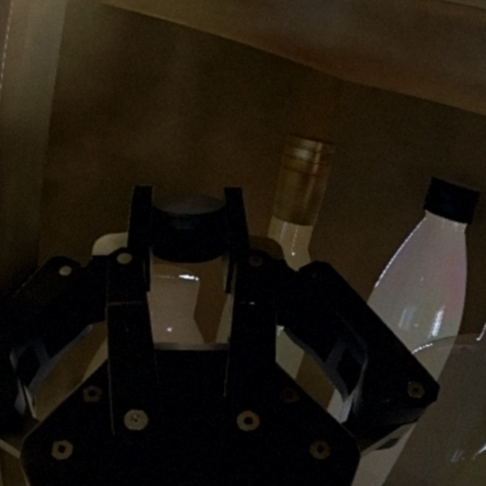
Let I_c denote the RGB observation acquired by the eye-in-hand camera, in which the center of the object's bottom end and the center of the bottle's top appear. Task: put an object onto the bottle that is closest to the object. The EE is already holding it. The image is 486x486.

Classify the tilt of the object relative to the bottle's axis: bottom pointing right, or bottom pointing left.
right
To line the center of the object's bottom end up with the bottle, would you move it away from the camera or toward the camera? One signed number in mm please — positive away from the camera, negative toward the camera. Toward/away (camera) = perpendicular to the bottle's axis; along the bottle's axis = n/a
0
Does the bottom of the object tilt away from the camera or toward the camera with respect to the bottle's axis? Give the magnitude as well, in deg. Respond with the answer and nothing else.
away, 2°
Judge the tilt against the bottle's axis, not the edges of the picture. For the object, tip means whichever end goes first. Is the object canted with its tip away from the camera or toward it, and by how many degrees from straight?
Tip away from the camera, 2°
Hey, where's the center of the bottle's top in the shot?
[169, 276]
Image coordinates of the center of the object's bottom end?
[186, 248]
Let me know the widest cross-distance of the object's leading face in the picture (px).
75 px
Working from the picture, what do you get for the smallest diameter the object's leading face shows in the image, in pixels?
28 px
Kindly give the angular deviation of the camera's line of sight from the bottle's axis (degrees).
66°
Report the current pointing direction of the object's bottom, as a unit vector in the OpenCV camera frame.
[-0.03, 0.94, 0.35]
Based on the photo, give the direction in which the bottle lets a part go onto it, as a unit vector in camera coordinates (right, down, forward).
[-0.18, 0.93, 0.32]
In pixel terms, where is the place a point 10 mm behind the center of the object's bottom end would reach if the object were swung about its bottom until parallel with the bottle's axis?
[190, 225]
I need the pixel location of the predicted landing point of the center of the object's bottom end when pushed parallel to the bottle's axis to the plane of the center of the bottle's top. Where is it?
[181, 278]
